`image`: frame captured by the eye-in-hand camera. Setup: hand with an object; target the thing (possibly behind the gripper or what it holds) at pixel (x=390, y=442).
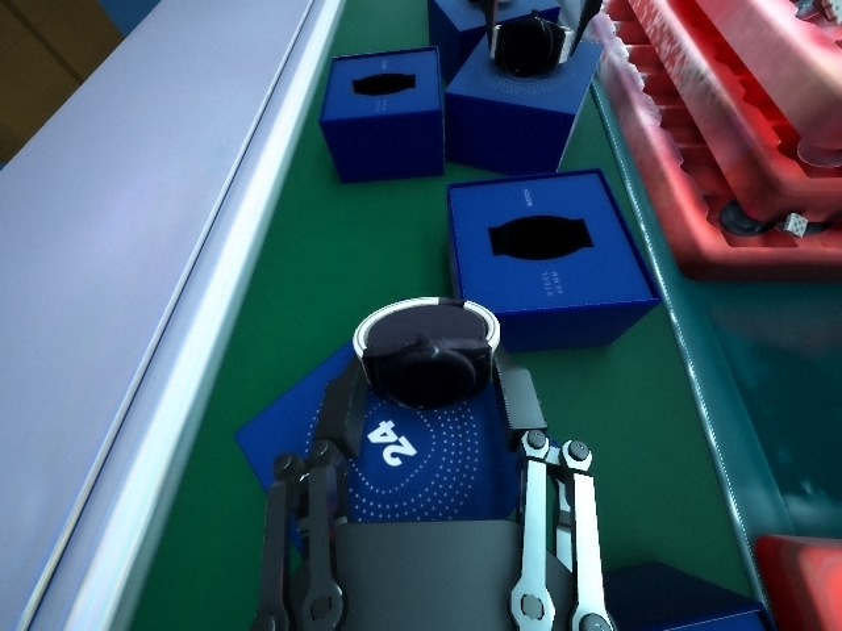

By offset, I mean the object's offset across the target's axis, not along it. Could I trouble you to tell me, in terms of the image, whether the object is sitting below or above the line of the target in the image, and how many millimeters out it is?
Above, 16.0 mm
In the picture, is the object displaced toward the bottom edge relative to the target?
No
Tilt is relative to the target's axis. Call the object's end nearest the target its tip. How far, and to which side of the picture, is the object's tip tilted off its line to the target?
2° to the right
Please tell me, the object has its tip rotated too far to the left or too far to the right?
Too far to the right.
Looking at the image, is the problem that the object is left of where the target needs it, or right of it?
It's right of it.
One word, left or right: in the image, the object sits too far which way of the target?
right
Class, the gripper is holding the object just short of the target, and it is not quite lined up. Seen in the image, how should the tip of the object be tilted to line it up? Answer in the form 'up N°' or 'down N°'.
up 24°
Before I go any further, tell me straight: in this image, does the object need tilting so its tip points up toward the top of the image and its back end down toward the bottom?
Yes
